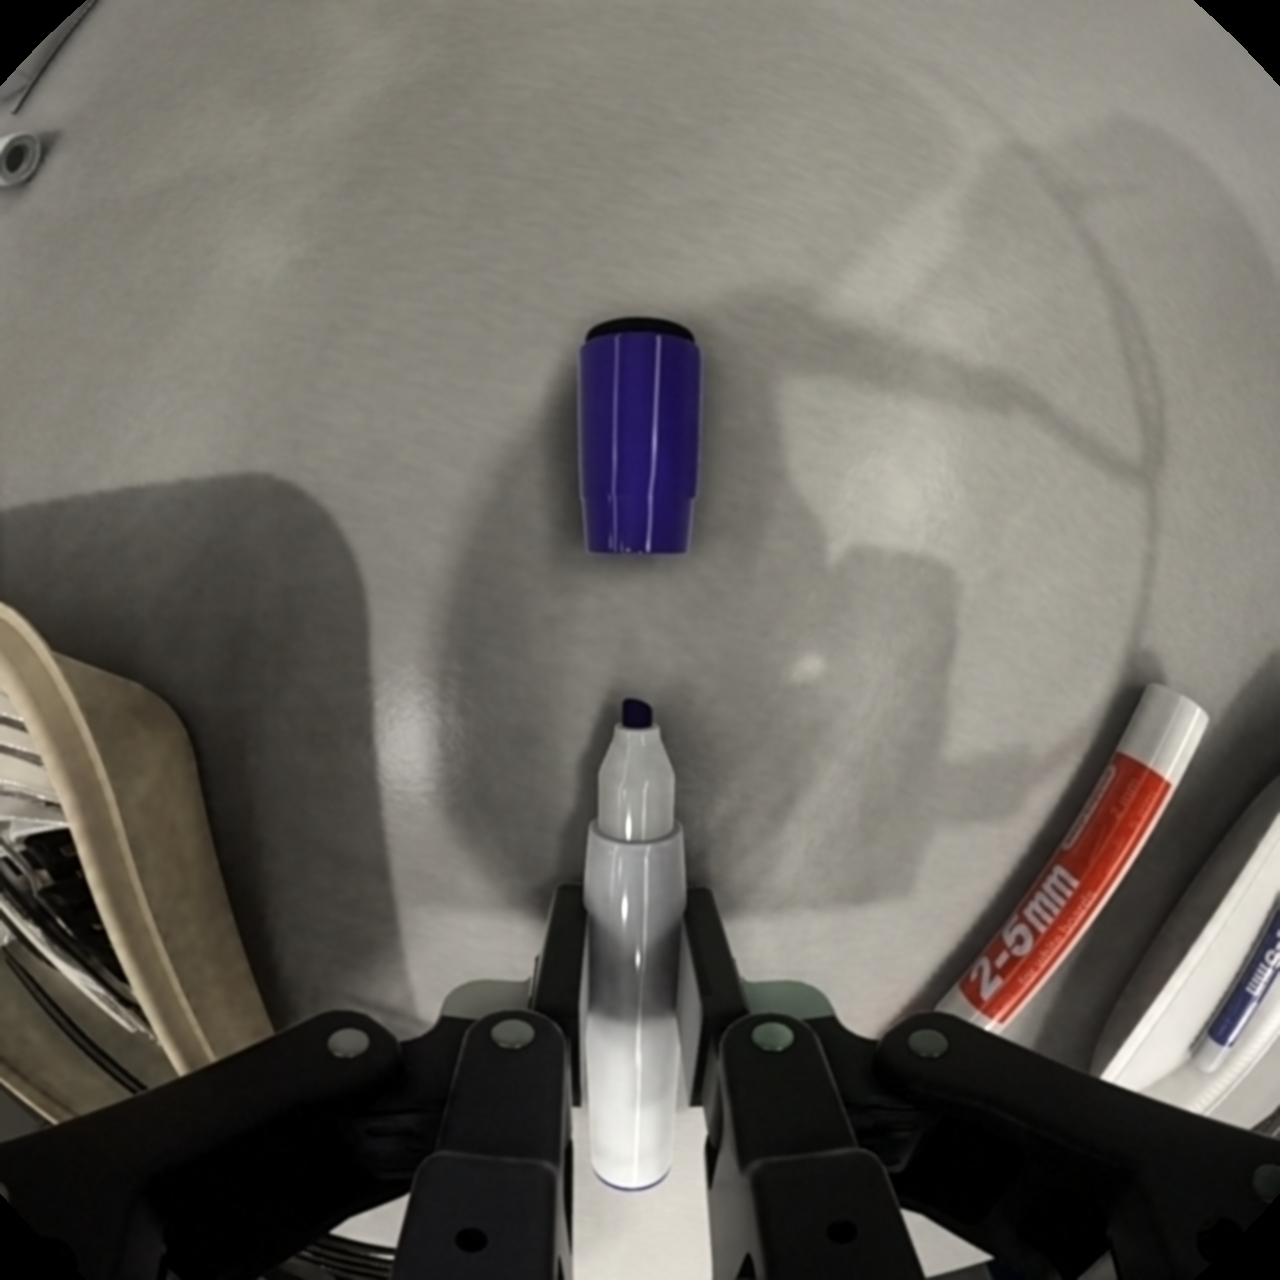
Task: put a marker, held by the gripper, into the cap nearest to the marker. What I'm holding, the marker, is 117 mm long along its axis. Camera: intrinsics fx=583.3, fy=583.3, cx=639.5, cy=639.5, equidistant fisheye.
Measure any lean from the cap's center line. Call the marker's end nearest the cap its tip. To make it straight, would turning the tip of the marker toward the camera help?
Yes
